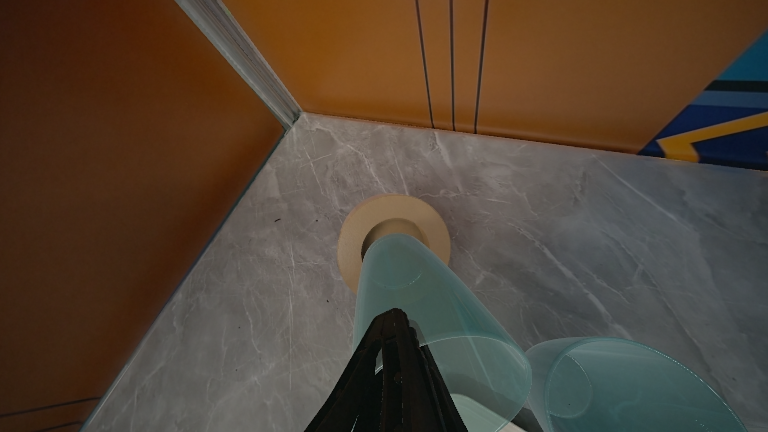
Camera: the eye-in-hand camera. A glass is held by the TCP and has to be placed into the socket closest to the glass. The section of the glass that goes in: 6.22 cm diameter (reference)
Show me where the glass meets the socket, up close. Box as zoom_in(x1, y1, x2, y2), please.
zoom_in(320, 170, 540, 390)
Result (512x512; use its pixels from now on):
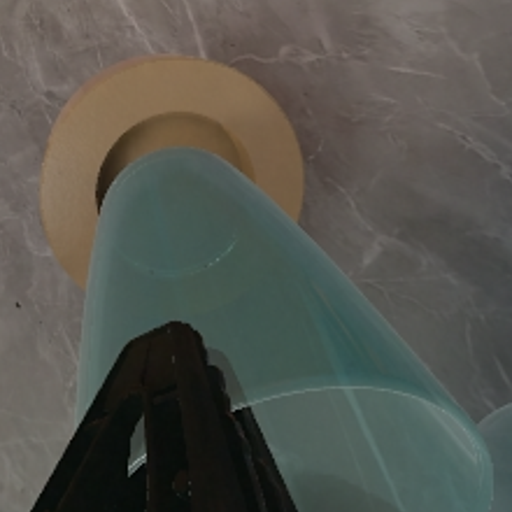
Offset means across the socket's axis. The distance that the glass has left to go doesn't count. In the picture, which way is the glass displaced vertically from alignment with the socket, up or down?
Down
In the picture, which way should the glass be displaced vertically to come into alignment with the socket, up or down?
Up
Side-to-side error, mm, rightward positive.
-2.8 mm
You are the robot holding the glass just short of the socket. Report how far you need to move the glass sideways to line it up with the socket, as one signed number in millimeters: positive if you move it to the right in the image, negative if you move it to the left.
+2.8 mm
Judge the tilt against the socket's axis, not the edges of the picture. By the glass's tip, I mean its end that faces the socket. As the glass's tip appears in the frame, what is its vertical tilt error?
Tip tilted up
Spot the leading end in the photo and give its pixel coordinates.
(174,212)
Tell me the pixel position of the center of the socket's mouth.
(177,192)
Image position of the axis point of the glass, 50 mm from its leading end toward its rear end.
(206,302)
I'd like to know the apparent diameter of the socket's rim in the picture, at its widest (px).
163 px
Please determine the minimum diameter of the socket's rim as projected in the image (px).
154 px
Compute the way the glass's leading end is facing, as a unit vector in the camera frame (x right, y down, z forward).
[-0.14, -0.35, 0.93]
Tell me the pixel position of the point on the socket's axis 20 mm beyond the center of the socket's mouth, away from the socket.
(188,208)
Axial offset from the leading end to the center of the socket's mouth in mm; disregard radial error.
Unclear from this far: roughly 5 to 27 mm. A closer look would help.
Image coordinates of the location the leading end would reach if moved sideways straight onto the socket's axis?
(181,198)
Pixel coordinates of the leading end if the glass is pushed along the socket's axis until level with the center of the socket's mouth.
(170,205)
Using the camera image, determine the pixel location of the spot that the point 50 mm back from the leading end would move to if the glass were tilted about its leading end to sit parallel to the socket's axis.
(209,269)
